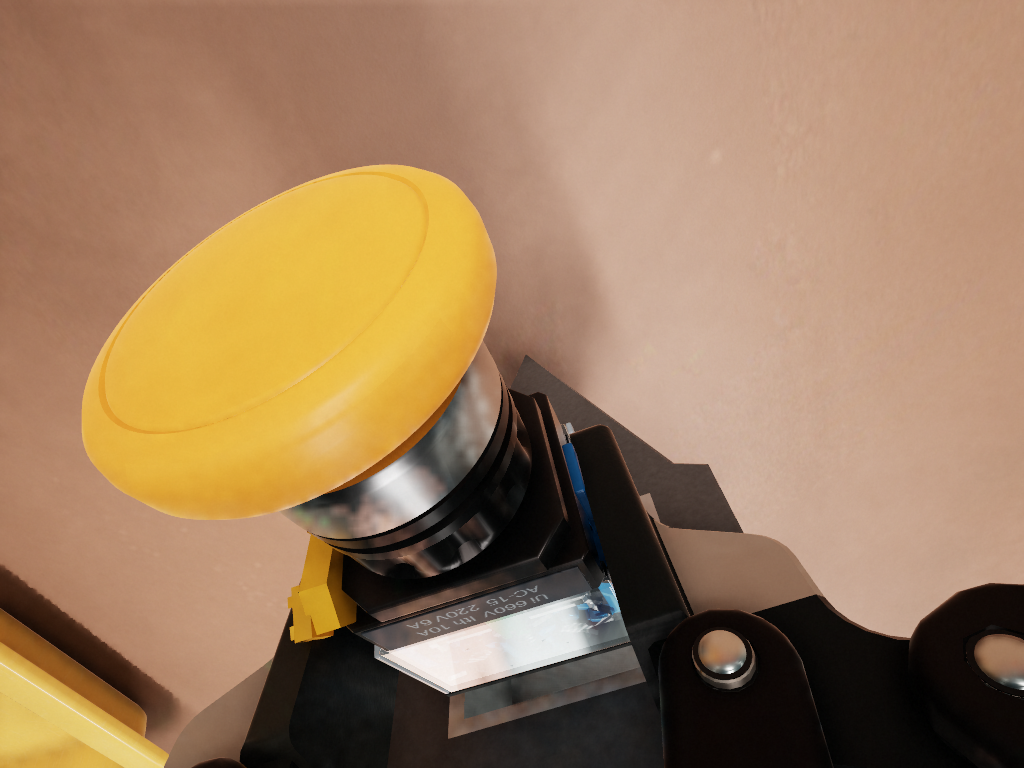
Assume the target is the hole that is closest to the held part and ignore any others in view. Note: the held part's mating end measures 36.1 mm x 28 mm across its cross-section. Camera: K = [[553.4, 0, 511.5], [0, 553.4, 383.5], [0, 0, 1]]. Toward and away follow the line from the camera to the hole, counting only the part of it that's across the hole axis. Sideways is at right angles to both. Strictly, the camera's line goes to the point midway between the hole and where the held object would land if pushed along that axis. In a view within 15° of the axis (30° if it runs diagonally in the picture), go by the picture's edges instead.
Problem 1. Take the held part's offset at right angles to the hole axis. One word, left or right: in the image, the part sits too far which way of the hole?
left

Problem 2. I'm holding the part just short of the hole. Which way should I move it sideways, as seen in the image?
Right.

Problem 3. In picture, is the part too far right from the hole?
No

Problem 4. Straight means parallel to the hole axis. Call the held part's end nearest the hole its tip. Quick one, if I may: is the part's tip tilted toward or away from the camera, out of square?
Away

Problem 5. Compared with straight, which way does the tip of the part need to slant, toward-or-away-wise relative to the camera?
Toward the camera
